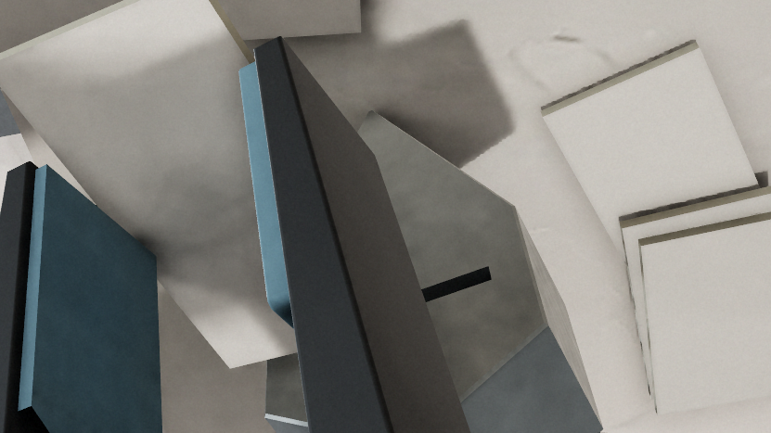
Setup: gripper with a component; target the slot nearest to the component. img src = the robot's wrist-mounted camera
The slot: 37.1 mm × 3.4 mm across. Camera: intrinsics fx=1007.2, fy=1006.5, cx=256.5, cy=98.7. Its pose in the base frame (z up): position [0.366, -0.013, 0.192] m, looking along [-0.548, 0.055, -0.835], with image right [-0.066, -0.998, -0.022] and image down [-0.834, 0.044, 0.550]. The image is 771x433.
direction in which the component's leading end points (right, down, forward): [0.48, 0.73, 0.48]
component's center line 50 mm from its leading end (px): (168, 134)
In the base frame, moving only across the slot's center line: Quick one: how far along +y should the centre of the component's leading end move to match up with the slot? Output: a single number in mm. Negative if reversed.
-11
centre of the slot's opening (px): (391, 306)
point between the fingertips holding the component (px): (195, 168)
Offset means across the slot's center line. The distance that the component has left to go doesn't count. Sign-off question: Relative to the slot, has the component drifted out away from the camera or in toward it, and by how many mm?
In toward the camera, 3 mm
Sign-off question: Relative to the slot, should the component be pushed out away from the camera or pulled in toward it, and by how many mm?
Out away from the camera, 3 mm
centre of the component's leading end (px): (320, 341)
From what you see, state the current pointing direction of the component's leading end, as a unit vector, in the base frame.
[-0.91, -0.42, -0.01]
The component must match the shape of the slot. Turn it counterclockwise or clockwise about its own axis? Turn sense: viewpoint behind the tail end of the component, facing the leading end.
counterclockwise
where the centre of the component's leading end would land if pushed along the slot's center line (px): (334, 362)
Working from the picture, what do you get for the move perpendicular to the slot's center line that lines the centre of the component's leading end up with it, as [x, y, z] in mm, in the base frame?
[4.8, -10.6, -8.2]
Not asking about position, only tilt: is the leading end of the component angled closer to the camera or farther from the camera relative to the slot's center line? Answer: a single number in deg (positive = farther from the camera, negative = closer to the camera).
+0.3
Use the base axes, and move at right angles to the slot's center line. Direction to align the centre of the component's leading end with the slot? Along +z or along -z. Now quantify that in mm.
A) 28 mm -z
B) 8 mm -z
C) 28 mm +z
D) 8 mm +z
B
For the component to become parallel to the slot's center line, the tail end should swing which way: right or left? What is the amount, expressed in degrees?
right, 0.6°
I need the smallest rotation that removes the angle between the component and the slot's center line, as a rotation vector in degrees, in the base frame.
[0, 0, 0]
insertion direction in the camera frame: [0.47, 0.74, 0.48]
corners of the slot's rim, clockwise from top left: (299, 332), (488, 266), (491, 279), (299, 345)
